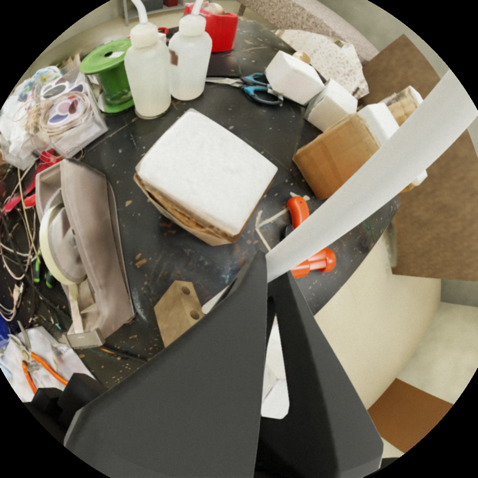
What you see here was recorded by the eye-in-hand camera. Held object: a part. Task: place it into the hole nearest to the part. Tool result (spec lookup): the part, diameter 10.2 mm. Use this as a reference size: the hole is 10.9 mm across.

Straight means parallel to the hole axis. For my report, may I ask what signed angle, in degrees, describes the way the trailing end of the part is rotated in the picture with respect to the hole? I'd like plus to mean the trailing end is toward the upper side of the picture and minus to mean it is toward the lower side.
-2°

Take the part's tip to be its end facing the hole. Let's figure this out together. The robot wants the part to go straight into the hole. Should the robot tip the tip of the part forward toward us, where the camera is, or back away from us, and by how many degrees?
Forward toward us, 35 degrees.

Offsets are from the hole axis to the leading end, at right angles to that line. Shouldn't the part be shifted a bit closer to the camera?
Yes

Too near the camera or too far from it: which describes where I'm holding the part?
Too far from it.

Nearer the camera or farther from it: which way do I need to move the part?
Nearer the camera.
